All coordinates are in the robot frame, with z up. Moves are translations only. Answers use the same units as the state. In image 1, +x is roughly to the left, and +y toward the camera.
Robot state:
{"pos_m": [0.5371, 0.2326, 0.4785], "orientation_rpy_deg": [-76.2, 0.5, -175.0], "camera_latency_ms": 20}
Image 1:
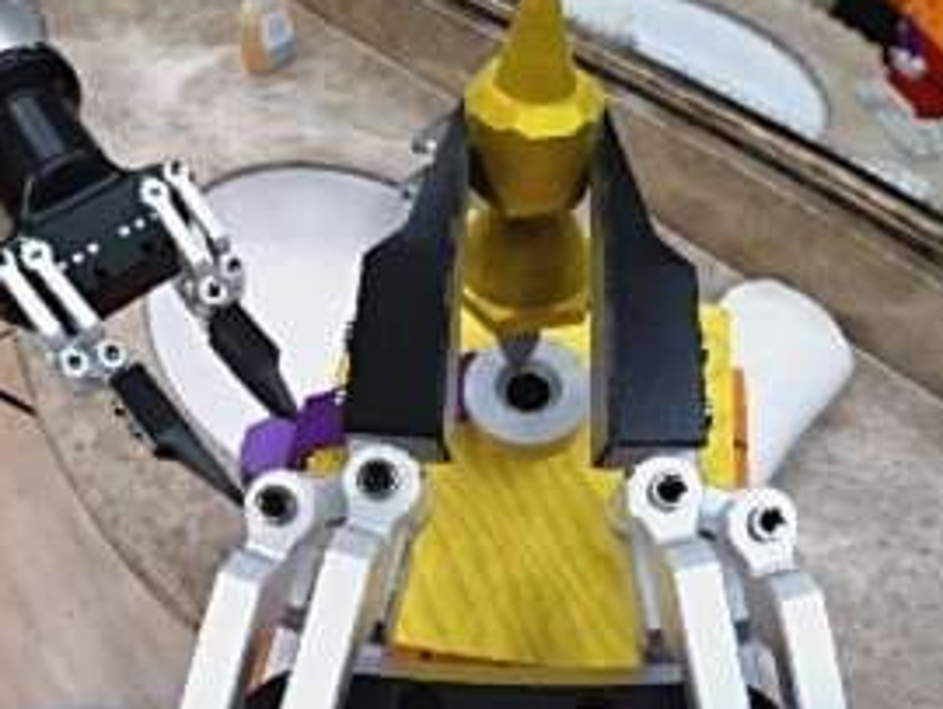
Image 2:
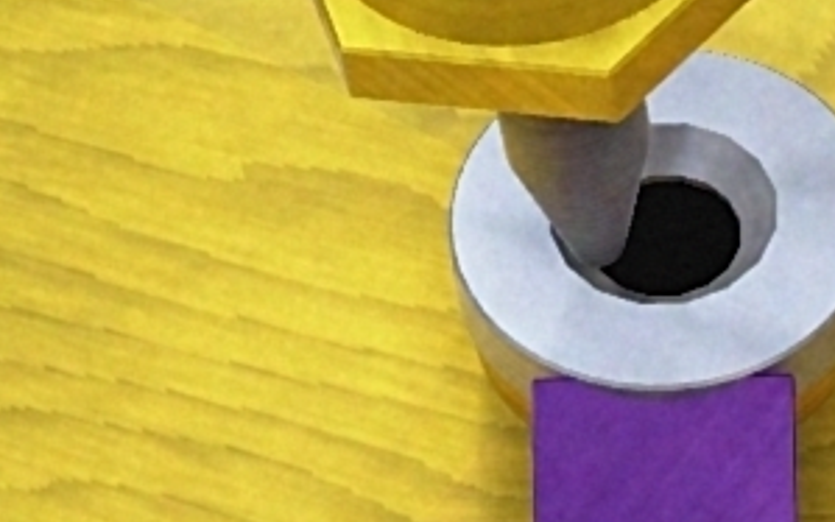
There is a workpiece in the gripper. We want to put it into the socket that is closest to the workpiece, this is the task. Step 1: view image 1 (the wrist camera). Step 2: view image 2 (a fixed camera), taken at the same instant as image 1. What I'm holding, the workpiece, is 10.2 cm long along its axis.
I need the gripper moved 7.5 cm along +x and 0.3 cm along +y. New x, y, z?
[0.6121, 0.2356, 0.4785]
